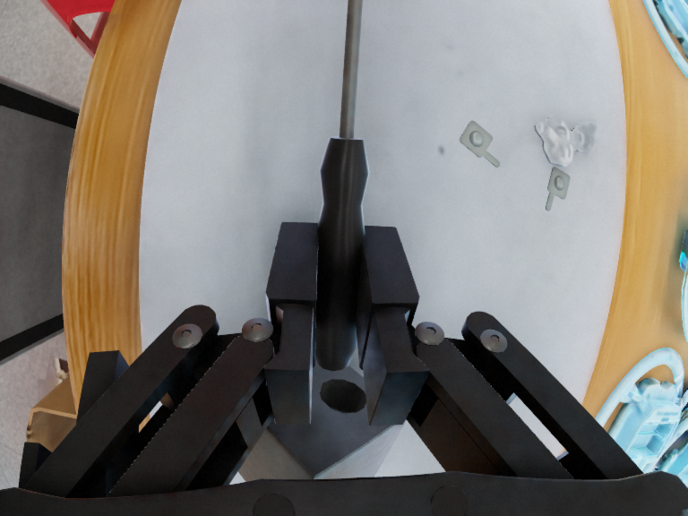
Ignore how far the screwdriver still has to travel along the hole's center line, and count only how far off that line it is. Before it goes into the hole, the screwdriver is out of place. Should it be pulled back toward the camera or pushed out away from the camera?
Pushed out
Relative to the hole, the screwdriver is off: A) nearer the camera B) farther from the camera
A
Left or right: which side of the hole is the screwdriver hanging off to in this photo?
left
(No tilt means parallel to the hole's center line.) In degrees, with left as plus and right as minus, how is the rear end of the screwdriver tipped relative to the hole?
+10°
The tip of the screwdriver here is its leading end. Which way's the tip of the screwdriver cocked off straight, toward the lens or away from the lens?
Away
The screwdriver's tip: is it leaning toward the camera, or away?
away
